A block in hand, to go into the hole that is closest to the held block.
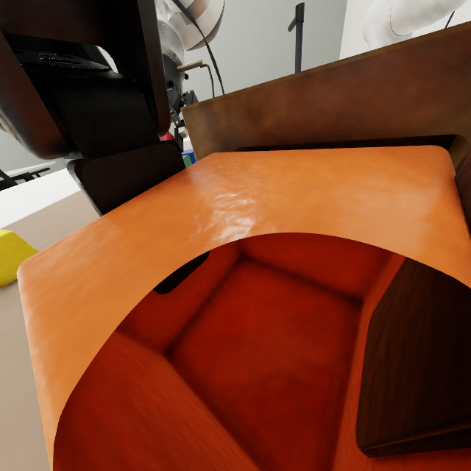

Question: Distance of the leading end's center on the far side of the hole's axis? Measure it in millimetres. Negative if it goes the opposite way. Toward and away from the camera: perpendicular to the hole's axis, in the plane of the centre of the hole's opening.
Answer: -1.0
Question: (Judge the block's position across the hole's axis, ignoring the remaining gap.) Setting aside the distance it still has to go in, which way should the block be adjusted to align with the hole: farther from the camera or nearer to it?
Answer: Farther
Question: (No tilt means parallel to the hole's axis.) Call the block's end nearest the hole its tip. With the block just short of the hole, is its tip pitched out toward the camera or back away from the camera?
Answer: Out toward the camera
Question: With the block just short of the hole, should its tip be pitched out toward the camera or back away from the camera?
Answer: Back away from the camera
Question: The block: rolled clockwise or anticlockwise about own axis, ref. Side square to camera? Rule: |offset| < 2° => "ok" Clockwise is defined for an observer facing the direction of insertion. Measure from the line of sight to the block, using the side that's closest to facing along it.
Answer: Anticlockwise
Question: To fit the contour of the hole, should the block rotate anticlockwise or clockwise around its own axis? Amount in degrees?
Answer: 0°
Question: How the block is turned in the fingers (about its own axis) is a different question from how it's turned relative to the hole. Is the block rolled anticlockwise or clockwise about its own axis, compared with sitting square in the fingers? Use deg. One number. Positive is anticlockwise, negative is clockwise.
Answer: 0
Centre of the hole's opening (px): (304, 226)
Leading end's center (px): (290, 229)
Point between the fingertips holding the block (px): (250, 313)
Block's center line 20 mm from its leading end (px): (260, 276)
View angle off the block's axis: 45°
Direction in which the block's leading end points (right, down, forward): [0.57, -0.63, 0.53]
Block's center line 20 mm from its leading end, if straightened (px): (259, 273)
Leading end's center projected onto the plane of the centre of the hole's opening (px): (297, 219)
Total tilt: 4°
